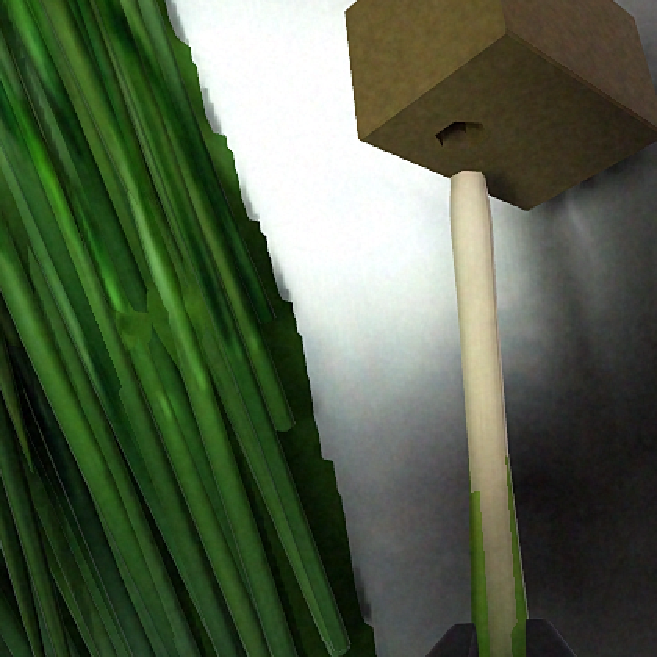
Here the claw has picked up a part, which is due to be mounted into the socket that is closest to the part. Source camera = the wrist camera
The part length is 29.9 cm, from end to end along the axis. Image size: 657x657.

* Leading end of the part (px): (467, 171)
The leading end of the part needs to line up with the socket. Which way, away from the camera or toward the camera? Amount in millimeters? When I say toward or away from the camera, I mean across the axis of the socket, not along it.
Away, 0.2 mm
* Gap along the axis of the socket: 7.1 mm
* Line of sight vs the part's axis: 63 deg
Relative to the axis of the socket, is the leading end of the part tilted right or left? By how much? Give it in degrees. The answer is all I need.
Right, 5 deg
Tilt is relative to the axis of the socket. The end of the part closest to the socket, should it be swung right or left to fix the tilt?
It should be swung left.
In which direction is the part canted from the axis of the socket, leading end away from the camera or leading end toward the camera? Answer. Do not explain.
Toward
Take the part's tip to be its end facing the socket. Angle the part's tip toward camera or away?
away
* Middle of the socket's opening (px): (462, 135)
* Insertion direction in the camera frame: [-0.12, -0.91, 0.39]
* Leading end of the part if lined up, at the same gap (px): (468, 172)
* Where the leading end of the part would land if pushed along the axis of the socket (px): (461, 135)
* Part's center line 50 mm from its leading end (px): (491, 485)
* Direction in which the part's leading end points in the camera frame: [-0.05, -0.95, 0.32]
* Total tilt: 6 deg
